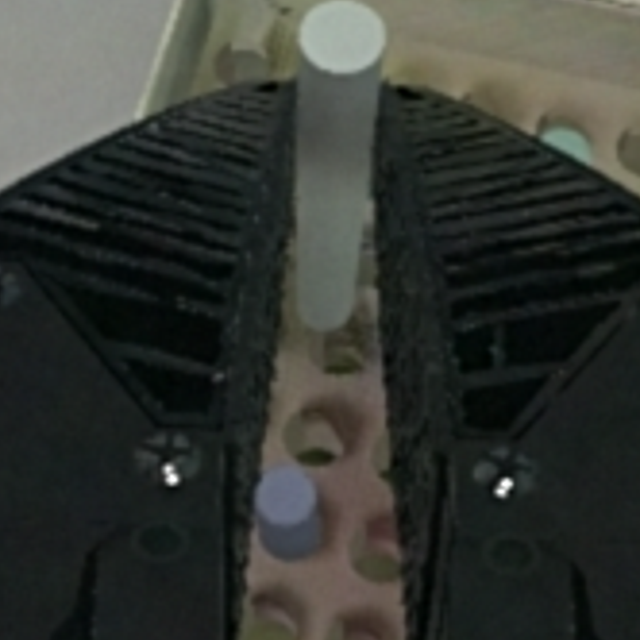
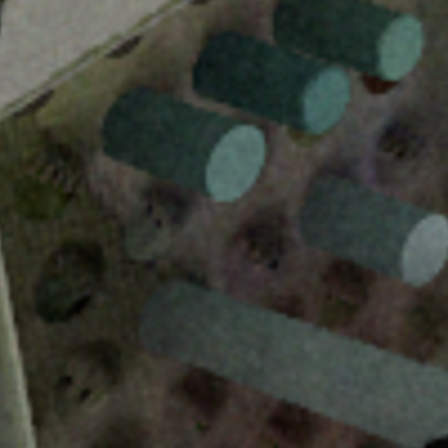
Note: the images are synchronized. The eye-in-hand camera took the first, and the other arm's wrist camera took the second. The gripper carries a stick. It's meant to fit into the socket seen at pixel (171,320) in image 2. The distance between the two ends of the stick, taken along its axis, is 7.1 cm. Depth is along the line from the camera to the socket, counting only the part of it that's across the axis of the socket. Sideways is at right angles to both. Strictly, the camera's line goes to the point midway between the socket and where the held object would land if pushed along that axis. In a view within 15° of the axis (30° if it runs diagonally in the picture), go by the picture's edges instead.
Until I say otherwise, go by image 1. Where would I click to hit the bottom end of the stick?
(324, 305)
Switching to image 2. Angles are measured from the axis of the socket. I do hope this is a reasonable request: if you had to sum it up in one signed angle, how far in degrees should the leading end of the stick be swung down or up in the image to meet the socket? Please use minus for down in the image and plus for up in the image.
+2°
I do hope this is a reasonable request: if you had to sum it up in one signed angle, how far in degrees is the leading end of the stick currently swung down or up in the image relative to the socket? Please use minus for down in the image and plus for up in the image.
-2°
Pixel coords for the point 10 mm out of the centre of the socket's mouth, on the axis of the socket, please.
(227, 344)
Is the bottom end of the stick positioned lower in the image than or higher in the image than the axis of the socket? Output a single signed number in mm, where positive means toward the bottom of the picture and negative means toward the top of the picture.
-0.4
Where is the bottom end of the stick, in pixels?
(163, 313)
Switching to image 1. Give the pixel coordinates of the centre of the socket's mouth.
(338, 346)
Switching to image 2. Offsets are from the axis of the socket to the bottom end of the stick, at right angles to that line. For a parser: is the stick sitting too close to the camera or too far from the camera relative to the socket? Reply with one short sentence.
It is too close to the camera.
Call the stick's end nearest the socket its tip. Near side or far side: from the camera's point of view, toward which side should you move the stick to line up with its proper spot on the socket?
Far side
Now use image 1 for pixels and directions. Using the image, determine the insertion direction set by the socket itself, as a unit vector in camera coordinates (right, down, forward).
[0.01, 0.44, 0.90]
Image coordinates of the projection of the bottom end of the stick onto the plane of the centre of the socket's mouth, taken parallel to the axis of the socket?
(324, 314)
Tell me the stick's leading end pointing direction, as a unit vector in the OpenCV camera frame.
[-0.02, 0.45, 0.89]
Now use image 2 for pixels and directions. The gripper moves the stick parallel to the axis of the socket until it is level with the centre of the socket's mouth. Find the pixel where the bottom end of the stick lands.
(145, 305)
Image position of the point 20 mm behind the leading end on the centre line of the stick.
(282, 356)
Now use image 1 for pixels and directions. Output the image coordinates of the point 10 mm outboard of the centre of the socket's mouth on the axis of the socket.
(338, 319)
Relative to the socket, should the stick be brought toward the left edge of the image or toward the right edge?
It should be brought toward the right edge.
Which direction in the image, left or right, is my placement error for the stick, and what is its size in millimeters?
Left, 2.0 mm
